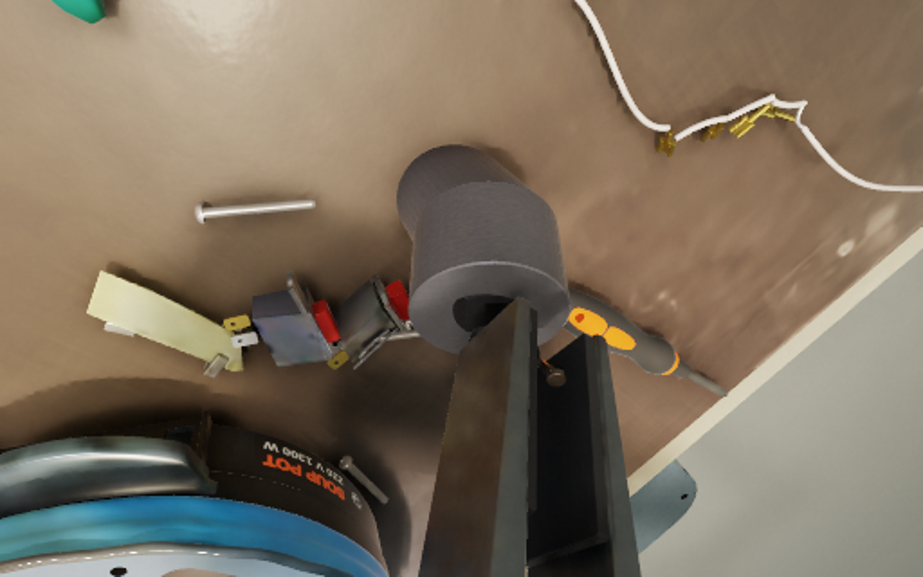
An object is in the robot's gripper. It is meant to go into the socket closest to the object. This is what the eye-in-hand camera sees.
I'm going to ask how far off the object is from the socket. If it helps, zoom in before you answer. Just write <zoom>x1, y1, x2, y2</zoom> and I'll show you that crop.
<zoom>390, 260, 580, 450</zoom>
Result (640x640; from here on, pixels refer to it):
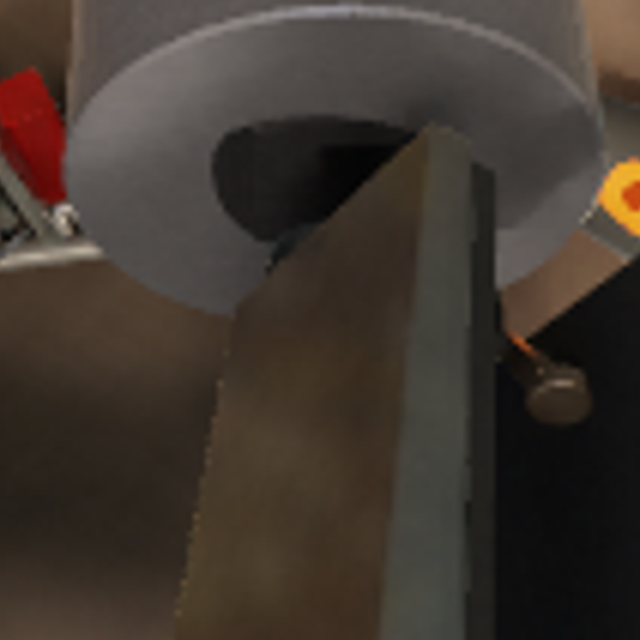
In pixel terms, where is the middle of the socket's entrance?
(333, 188)
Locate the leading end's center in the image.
(385, 302)
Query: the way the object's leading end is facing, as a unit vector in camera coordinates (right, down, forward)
[0.08, -0.66, 0.75]
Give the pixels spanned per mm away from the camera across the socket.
6.2
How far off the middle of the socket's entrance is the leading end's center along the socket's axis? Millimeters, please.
12.6 mm
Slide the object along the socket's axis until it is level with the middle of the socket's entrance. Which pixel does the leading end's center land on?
(378, 188)
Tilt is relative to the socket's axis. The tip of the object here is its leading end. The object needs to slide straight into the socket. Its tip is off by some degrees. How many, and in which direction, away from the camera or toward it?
10.6 degrees, away from the camera.
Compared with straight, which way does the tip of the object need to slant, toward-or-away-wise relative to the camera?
Toward the camera
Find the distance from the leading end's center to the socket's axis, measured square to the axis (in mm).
4.2 mm
